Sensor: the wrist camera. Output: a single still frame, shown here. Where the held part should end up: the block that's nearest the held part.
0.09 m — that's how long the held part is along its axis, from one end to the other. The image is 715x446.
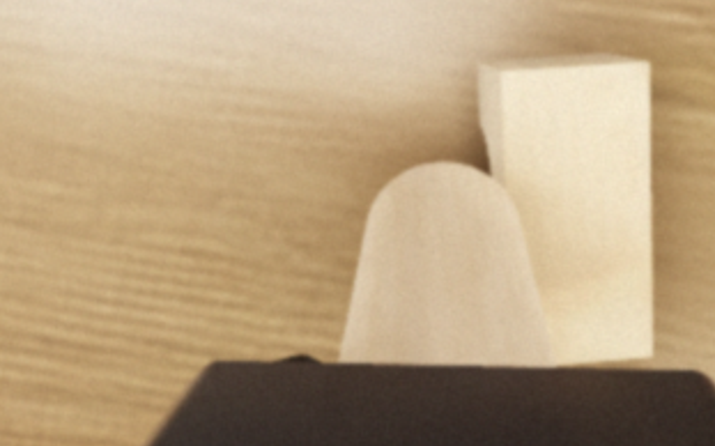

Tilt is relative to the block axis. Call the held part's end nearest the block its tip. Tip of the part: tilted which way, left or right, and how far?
6° to the right
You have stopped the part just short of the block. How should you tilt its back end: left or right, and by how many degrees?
Right, 6°
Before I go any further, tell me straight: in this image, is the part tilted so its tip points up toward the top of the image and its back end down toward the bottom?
Yes
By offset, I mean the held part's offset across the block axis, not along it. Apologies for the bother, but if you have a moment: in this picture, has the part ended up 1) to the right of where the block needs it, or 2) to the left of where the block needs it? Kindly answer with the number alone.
2
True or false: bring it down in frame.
False
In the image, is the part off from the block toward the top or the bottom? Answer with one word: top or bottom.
bottom
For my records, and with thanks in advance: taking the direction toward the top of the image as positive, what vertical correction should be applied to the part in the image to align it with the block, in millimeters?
+1.3 mm
